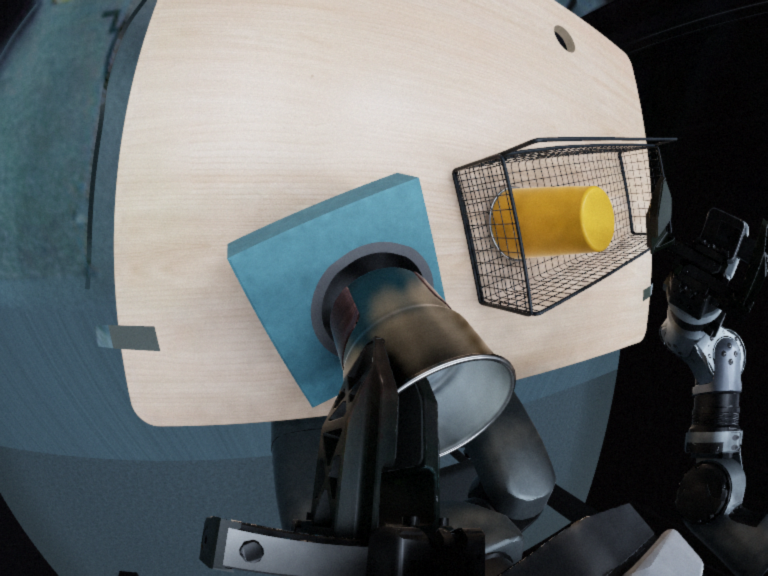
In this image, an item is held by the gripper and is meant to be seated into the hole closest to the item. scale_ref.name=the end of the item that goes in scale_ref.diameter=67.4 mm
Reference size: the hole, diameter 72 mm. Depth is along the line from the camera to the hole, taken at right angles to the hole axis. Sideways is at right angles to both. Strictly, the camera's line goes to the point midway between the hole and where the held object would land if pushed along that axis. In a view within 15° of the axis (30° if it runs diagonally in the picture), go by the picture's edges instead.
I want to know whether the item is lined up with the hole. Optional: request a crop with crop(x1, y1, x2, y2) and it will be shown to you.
crop(250, 180, 560, 490)
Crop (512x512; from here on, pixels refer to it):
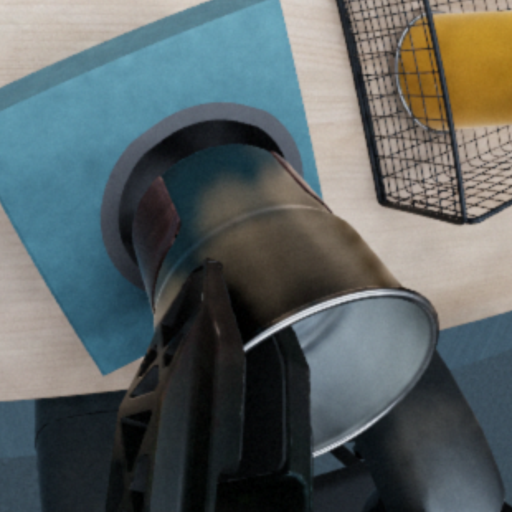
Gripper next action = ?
Swing the item's tail end 9 deg to the right and 4 deg nearer to the camera, pivoting on its leading end. Then guide it straight in.
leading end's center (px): (218, 218)
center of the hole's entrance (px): (208, 206)
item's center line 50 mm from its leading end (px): (270, 311)
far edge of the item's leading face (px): (259, 261)
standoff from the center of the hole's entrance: 10.0 mm
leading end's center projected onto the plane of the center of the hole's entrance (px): (207, 206)
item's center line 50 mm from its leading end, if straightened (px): (285, 291)
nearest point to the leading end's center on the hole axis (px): (219, 218)
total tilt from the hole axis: 10 deg
